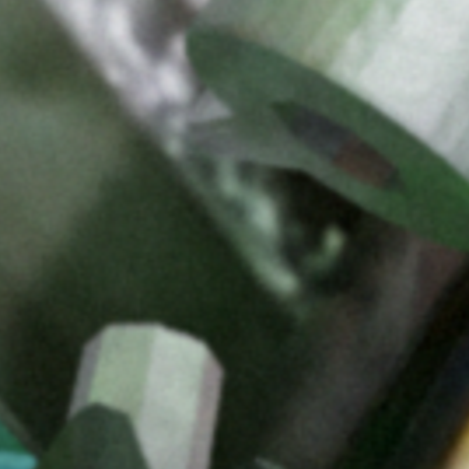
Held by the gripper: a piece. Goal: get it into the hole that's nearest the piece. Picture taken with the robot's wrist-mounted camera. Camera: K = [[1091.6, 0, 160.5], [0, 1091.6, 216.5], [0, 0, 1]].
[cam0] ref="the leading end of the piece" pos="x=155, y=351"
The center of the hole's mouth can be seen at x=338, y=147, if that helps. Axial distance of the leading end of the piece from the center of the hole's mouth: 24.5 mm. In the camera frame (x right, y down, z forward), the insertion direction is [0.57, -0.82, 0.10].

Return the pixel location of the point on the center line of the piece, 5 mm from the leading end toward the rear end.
x=144, y=403

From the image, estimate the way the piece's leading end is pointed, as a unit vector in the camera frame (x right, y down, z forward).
[0.17, -0.84, 0.51]

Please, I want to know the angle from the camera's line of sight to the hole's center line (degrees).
76

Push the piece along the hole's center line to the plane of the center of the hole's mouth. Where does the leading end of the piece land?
x=308, y=126

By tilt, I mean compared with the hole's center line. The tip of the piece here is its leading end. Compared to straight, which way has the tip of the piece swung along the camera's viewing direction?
Away from the camera

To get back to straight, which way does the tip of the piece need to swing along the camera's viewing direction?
Toward the camera

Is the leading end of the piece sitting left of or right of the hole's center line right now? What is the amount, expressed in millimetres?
3 mm left

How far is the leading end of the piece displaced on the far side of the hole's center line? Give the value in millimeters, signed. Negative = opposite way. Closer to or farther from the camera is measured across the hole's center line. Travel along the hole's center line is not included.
0
